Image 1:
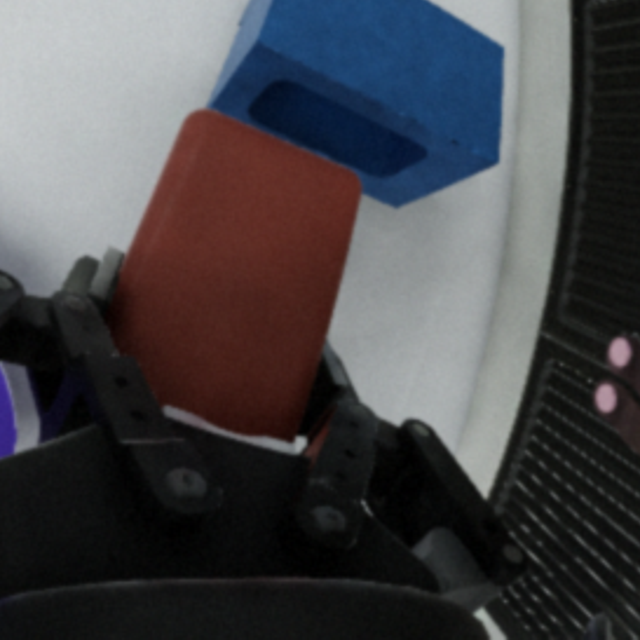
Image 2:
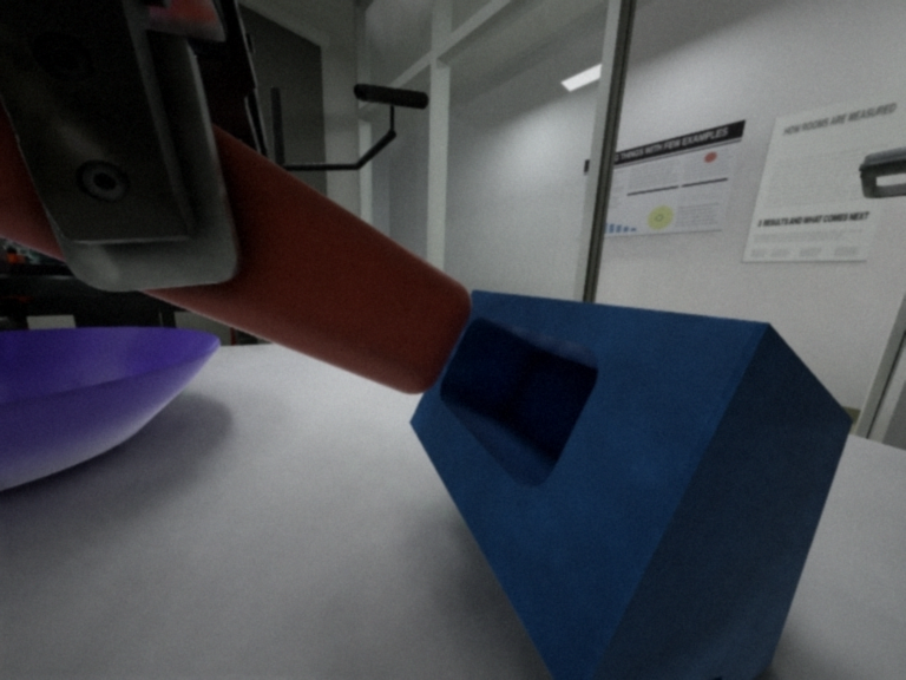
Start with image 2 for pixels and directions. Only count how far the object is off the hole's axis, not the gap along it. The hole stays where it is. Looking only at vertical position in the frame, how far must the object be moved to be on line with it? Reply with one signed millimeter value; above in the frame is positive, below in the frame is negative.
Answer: -4.3 mm

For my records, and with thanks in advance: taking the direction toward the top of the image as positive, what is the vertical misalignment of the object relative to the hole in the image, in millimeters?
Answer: +4.3 mm

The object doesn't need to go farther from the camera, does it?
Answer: No, it doesn't.

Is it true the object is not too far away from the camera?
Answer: No

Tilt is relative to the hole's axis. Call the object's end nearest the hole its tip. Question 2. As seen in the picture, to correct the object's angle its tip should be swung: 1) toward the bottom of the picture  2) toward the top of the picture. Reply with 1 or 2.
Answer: 2

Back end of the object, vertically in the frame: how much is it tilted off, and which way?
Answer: 2°, up

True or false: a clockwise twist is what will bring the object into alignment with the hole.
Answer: True
